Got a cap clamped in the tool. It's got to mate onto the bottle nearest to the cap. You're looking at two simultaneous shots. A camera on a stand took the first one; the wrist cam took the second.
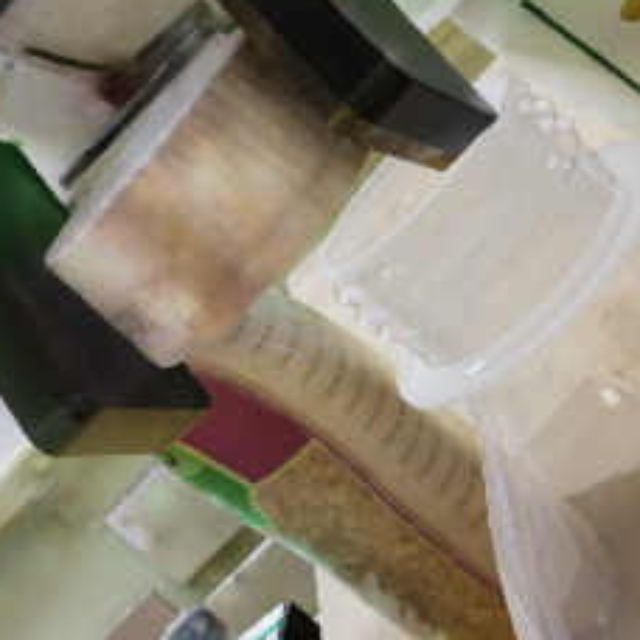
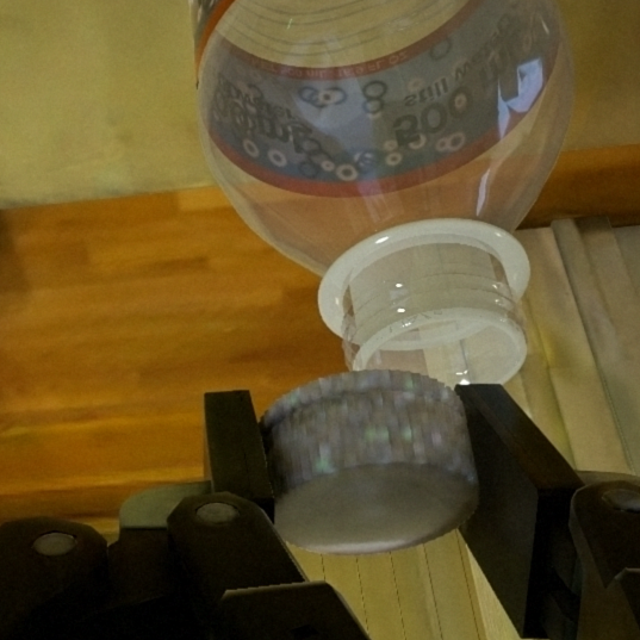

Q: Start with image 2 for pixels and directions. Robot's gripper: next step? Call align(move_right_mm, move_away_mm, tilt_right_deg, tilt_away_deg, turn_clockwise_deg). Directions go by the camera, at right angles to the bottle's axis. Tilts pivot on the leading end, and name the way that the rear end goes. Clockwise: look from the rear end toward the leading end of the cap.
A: align(13.1, -2.0, 0, 0, 0)
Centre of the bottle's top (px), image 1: (408, 174)
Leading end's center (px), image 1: (267, 241)
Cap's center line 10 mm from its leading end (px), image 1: (184, 171)
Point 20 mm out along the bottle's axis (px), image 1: (245, 33)
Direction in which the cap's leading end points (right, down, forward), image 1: [0.76, 0.64, 0.07]
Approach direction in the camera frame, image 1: [0.76, 0.64, 0.08]
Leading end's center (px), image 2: (358, 424)
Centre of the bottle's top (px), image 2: (439, 365)
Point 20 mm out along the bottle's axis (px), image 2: (466, 487)
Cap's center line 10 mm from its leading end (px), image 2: (368, 484)
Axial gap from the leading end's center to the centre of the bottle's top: 6.2 mm
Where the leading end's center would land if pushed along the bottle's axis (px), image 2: (352, 388)
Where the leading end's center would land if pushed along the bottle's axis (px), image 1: (318, 284)

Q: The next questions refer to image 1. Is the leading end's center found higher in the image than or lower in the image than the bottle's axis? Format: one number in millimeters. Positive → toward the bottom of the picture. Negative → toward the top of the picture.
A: 13.1
